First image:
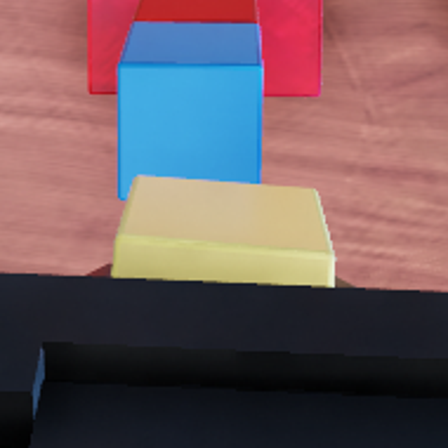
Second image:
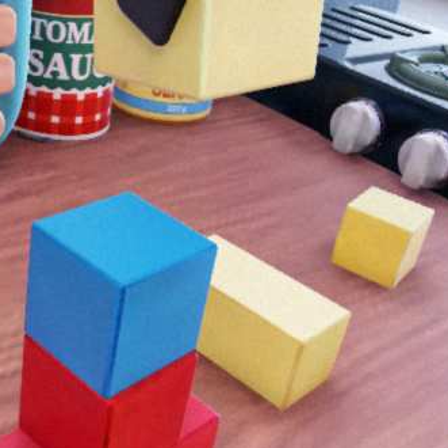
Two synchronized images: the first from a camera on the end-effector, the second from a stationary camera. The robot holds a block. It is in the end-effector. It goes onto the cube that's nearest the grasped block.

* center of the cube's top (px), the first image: (189, 134)
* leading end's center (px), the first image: (218, 269)
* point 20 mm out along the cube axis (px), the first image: (185, 179)
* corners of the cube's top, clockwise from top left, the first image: (115, 62), (264, 64), (261, 205), (115, 202)
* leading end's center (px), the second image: (202, 76)
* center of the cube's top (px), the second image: (125, 232)
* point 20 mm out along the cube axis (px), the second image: (138, 145)
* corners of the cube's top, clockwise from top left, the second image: (28, 220), (129, 188), (222, 244), (121, 287)
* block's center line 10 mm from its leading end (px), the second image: (206, 20)
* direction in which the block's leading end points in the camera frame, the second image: [-0.02, 0.91, 0.41]
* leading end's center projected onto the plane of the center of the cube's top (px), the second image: (172, 241)
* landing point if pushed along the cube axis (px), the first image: (219, 173)

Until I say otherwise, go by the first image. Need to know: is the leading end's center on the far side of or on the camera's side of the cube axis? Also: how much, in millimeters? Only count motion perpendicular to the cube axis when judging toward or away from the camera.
8 mm to the far side

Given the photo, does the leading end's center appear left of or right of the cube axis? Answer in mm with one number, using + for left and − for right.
-6

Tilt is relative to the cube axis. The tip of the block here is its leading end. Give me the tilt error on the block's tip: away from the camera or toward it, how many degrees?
Away from the camera, 9°

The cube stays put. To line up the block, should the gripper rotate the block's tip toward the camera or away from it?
Rotate the tip 9° toward the camera.

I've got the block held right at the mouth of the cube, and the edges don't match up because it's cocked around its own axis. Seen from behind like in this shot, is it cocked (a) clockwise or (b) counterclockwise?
a

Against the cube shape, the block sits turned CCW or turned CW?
CW

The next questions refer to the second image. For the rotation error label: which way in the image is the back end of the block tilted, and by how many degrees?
Left, 7°
